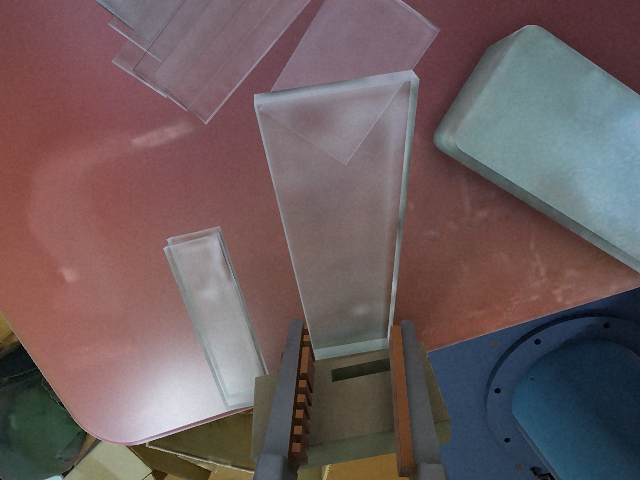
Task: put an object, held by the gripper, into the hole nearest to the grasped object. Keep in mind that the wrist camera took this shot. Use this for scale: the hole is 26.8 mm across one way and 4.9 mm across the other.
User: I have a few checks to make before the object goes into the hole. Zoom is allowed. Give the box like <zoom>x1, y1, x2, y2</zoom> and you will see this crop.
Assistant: <zoom>90, 90, 460, 460</zoom>
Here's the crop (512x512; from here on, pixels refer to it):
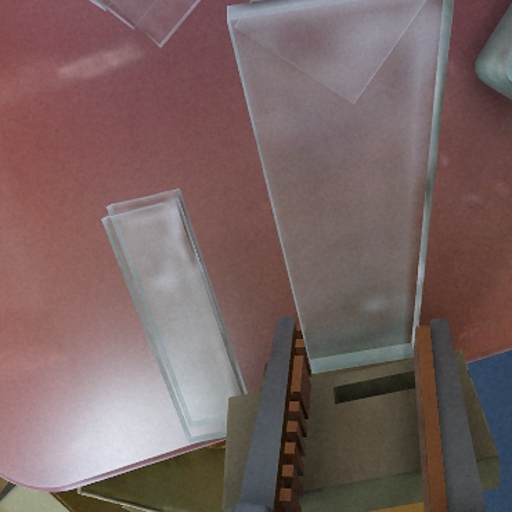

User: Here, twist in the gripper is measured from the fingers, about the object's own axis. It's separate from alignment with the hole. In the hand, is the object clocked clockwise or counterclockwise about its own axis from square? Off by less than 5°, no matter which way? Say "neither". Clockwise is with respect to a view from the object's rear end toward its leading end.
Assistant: counterclockwise
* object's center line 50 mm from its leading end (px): (352, 227)
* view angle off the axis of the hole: 28°
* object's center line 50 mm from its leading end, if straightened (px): (312, 214)
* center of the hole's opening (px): (382, 385)

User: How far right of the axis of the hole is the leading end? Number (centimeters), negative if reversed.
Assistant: -0.3

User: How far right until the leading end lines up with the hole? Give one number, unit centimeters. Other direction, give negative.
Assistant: +0.3

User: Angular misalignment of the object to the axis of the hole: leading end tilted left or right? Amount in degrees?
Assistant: left, 7°

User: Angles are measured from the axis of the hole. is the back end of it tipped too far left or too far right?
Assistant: right
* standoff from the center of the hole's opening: 1.5 cm
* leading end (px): (362, 358)
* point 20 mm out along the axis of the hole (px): (369, 345)

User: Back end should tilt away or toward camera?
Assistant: away

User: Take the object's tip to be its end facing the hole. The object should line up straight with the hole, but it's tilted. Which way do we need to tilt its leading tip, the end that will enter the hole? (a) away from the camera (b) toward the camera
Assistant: b
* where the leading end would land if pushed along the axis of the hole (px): (372, 387)
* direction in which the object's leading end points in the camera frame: [0.10, 0.68, 0.73]
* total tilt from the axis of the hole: 9°
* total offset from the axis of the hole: 0.3 cm
